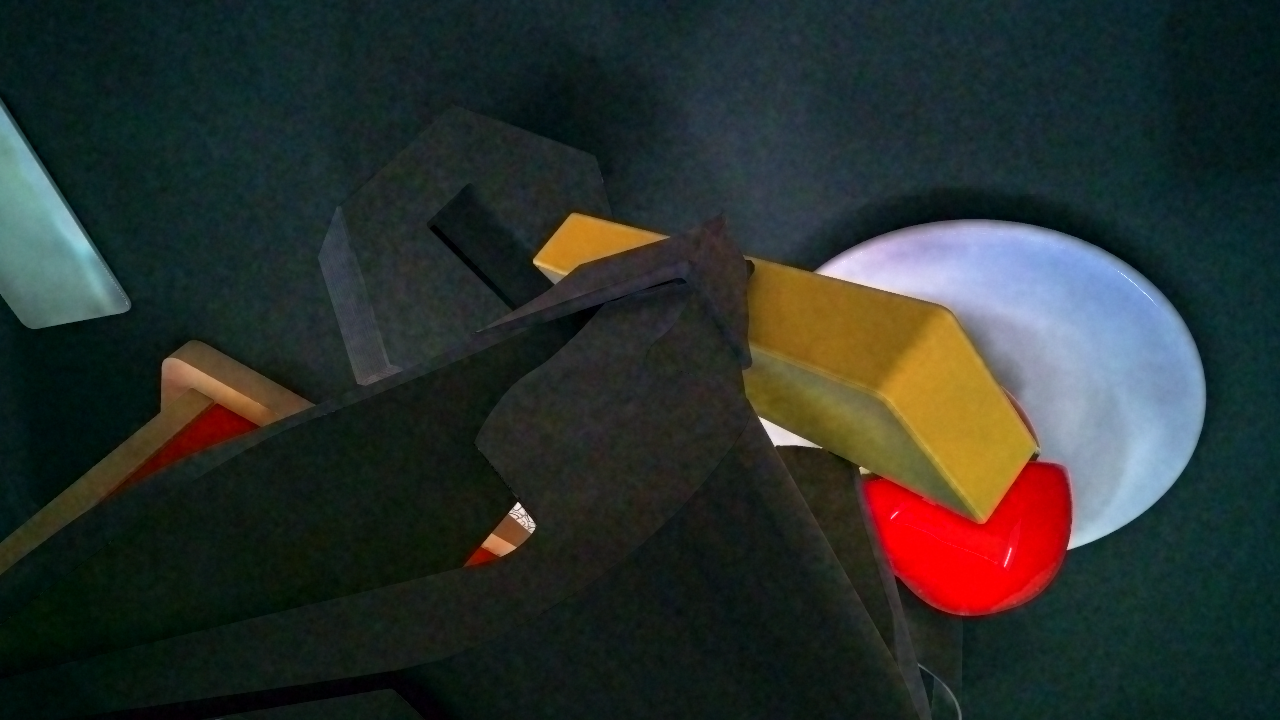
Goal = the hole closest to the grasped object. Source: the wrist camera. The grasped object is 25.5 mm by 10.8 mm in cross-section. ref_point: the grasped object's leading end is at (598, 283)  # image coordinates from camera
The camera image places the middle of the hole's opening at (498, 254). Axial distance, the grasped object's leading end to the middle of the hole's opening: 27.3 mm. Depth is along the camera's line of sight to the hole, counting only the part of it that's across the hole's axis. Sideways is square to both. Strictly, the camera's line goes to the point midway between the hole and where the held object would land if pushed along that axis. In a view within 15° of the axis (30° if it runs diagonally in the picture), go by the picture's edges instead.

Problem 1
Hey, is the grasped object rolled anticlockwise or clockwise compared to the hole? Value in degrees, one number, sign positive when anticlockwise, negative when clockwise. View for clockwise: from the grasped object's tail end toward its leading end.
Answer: 7
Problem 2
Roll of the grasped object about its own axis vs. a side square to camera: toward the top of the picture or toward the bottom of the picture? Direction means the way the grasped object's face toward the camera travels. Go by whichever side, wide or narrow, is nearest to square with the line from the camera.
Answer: up
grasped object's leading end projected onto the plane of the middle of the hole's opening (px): (547, 306)
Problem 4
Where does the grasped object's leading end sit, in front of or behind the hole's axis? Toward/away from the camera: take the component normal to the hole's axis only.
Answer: behind
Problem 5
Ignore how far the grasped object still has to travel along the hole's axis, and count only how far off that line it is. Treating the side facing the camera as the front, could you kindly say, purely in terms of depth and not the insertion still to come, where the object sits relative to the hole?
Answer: Behind it
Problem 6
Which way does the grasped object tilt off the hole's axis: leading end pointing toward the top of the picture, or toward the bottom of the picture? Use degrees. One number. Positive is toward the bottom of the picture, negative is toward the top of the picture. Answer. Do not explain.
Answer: -21
